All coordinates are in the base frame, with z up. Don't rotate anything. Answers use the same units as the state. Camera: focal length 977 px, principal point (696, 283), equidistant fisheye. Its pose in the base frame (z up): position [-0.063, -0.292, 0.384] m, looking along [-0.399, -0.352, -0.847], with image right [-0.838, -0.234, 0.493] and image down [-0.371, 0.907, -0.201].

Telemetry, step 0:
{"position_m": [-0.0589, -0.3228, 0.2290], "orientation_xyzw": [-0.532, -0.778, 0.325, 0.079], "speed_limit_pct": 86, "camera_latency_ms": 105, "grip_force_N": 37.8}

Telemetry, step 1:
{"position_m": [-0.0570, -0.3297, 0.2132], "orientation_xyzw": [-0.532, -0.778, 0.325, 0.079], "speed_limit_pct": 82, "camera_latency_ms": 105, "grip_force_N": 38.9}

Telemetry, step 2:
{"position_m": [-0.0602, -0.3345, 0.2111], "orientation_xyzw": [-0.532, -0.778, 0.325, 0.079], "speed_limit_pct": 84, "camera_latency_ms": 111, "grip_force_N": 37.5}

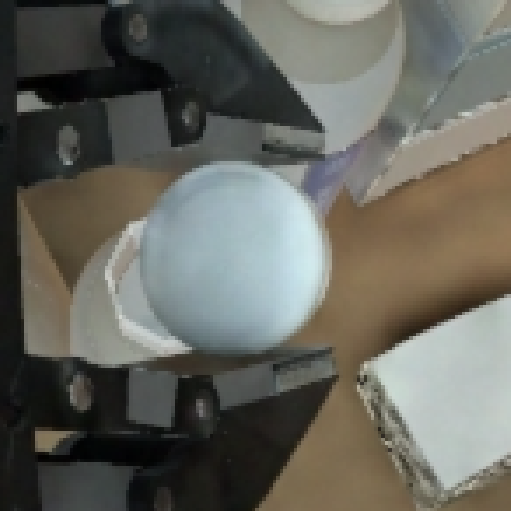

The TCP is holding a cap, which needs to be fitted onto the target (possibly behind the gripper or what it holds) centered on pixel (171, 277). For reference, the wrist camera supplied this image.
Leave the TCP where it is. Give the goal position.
[-0.0602, -0.3345, 0.2111]
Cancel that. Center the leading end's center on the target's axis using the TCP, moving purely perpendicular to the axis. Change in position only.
[0.0124, 0.0047, 0.0000]
